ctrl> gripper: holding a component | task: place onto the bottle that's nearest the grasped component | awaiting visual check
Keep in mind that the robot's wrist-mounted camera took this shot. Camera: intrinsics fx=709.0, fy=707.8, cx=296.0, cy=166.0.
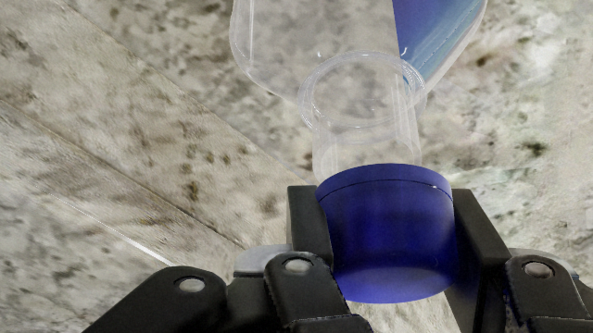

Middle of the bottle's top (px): (367, 165)
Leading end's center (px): (381, 194)
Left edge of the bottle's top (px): (312, 170)
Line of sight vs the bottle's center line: 50°
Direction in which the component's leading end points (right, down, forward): [-0.01, -0.88, 0.47]
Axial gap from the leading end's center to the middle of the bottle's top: 6.1 mm
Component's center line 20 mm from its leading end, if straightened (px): (389, 269)
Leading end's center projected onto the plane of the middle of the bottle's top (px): (379, 174)
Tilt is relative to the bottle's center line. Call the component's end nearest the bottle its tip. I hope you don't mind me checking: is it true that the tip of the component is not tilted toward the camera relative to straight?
No
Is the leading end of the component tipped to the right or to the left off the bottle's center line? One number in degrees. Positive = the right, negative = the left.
1
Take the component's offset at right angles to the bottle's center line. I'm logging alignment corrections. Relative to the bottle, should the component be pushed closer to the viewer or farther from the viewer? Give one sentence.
It should be pushed closer to the viewer.
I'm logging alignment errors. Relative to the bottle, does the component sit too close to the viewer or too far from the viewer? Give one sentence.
It sits too far from the viewer.
